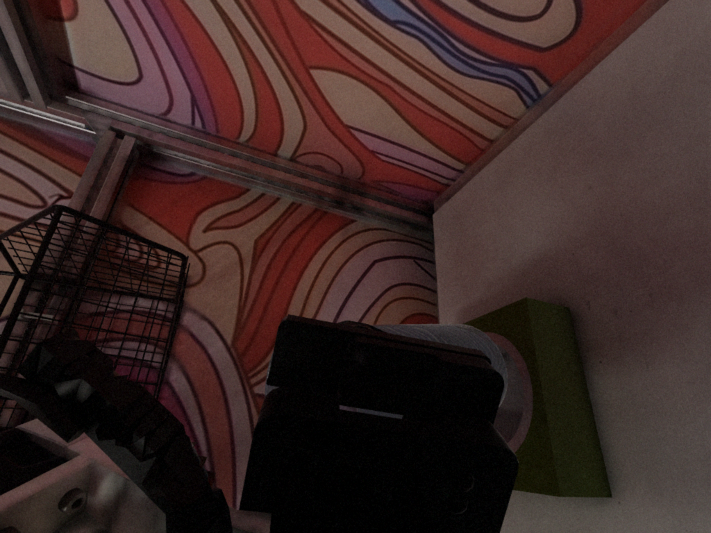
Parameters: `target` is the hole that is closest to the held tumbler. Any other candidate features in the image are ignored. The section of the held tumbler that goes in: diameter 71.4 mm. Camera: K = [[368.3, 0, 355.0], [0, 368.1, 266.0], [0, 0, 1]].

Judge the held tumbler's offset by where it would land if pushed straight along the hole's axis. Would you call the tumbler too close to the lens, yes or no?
No
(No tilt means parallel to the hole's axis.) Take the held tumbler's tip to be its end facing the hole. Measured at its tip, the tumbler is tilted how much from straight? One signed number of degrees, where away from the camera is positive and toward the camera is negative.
+20°
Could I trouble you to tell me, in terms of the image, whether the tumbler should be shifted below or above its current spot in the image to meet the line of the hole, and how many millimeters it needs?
Below, 14 mm
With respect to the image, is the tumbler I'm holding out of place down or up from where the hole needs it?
up
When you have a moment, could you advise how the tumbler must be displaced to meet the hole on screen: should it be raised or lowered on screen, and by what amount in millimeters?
Lowered, 14 mm
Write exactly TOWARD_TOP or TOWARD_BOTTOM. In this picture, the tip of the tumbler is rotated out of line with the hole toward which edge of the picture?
TOWARD_TOP
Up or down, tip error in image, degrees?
Up 13°
